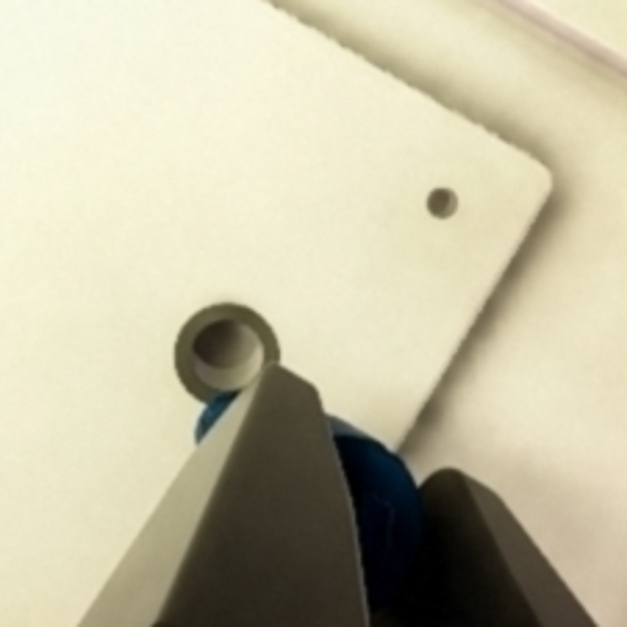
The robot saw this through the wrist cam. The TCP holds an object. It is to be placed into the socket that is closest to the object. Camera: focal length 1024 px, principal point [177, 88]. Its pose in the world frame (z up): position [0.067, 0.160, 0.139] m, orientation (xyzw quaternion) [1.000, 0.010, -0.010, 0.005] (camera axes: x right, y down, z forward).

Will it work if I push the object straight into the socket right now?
No. Tilt the object's tail end 13° left and 5° to the far side, pivoting on its leading end. Then push it straight in.
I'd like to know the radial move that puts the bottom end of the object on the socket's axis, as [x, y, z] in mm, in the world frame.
[0.0, 0.3, 0.0]
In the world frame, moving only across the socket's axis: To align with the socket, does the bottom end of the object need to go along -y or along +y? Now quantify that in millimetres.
+y, 0.3 mm
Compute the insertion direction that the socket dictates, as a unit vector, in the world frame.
[0.00, 0.00, -1.00]
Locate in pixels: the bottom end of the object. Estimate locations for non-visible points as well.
[234, 433]
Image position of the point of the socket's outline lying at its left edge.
[190, 359]
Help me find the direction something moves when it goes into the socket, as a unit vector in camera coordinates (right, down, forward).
[0.02, -0.01, 1.00]
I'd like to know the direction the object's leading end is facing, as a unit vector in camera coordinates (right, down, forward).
[-0.20, 0.10, 0.97]
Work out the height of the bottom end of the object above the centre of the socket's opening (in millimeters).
26.2 mm
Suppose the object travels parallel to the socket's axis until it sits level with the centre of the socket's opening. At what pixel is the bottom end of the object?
[226, 358]
